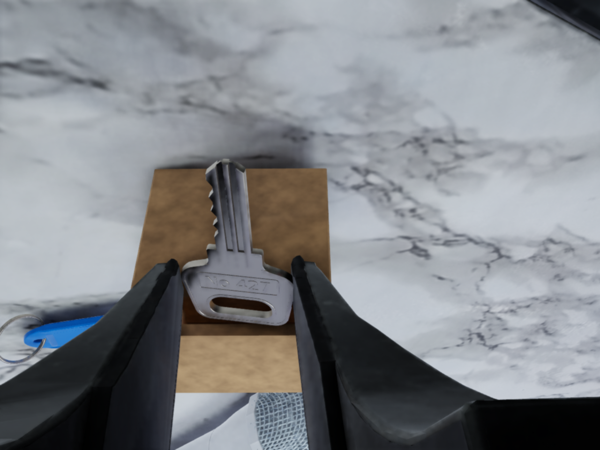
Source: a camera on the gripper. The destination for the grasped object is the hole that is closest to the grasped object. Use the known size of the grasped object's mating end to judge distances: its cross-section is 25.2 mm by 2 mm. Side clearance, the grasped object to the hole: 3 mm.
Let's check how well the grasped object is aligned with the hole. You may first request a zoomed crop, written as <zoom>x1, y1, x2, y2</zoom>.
<zoom>90, 110, 370, 390</zoom>
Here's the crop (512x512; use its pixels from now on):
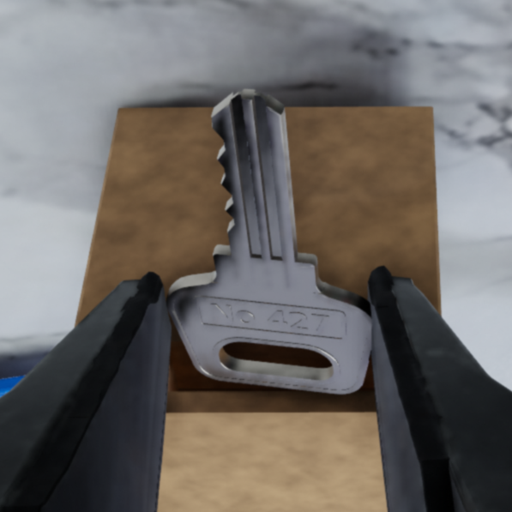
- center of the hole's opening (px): (275, 365)
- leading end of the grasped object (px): (280, 382)
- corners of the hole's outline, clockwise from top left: (163, 341), (390, 340), (391, 390), (156, 391)
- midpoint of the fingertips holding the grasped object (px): (267, 263)
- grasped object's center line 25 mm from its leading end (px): (265, 261)
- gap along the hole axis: 1.9 mm
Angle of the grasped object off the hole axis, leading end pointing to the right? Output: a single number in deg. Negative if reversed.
0
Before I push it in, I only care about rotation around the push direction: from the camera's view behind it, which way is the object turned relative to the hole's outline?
Clockwise
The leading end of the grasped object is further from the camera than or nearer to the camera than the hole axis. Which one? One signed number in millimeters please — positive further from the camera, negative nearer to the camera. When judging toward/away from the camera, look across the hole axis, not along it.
-4.0
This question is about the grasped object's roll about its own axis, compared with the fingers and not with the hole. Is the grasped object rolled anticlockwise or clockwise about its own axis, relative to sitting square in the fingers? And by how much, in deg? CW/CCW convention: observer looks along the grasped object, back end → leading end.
11° clockwise
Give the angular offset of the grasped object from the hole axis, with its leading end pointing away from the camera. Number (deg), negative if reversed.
-1
